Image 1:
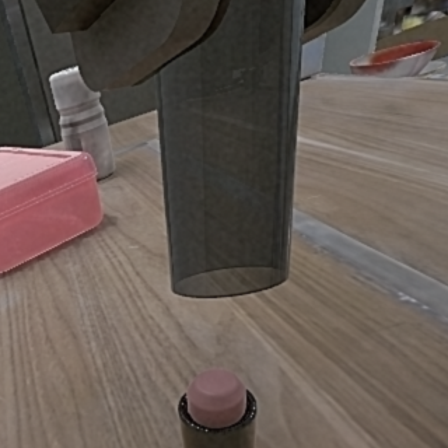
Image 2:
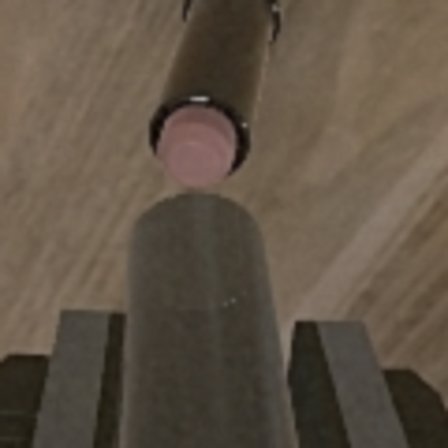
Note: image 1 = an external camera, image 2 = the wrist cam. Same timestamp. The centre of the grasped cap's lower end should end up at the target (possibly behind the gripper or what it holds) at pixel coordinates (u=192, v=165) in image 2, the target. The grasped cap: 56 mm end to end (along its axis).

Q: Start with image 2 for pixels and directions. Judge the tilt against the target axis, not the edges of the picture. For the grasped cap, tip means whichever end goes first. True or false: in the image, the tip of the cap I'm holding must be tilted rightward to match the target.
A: True

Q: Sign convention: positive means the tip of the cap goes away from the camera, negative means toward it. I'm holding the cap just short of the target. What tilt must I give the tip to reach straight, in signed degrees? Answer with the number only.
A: -11

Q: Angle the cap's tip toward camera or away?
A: toward

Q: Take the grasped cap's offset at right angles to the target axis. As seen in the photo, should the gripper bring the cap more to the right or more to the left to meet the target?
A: It should bring it more to the left.

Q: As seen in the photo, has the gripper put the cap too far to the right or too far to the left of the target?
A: It has put it too far to the right.
